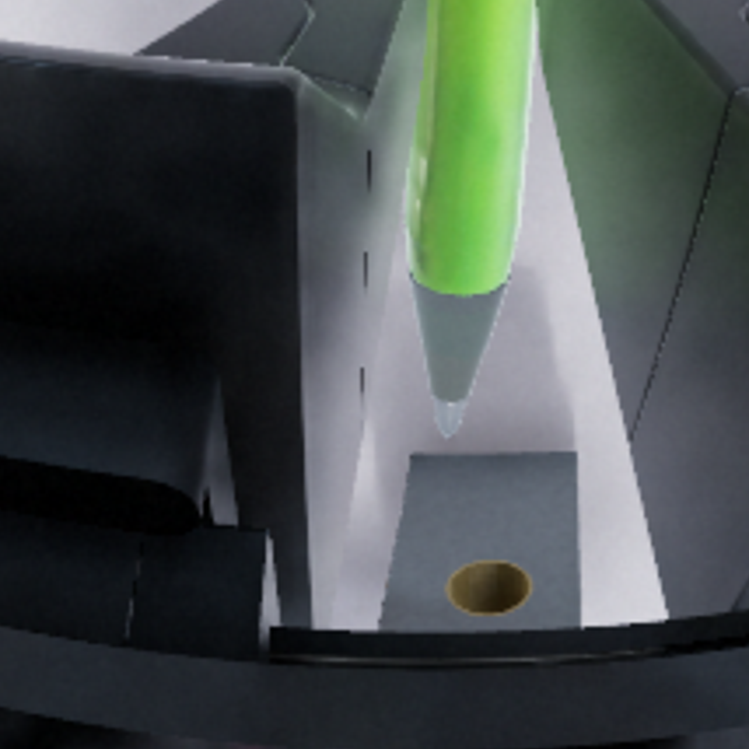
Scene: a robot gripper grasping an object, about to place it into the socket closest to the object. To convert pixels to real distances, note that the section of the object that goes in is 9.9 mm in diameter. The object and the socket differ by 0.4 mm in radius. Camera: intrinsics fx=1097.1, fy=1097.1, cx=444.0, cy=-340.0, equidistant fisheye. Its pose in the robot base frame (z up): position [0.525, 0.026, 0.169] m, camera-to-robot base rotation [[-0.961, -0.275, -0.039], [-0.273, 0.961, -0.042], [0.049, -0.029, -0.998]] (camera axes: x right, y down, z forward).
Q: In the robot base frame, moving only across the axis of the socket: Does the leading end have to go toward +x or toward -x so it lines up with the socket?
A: -x
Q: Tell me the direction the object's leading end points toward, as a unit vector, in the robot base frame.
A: [-0.22, 0.97, -0.04]
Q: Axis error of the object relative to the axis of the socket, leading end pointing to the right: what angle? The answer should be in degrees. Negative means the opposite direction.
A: -6
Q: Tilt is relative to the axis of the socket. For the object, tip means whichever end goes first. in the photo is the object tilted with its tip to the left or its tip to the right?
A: left
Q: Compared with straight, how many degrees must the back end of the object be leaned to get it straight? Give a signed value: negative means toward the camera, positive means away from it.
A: +2°
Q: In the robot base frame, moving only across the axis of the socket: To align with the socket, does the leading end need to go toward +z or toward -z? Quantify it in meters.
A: 0.003 m -z
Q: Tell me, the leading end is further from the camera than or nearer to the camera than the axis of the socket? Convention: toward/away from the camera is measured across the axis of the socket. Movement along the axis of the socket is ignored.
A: Nearer
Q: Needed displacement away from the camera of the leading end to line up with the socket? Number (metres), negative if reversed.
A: 0.003
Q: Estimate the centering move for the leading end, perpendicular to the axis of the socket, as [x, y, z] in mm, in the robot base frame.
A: [-3.7, -1.3, -2.9]
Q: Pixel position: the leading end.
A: (447, 439)
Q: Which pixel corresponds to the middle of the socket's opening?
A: (489, 587)
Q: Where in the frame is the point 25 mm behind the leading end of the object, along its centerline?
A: (458, 277)
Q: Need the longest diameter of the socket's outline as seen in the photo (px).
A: 80
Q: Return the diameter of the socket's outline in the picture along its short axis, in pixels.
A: 52
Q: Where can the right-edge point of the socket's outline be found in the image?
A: (529, 584)
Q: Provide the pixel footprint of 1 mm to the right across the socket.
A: 7.4
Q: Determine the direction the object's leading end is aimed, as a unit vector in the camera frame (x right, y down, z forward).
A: [-0.05, 1.00, 0.01]
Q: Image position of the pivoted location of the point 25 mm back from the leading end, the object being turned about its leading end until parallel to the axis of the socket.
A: (433, 273)
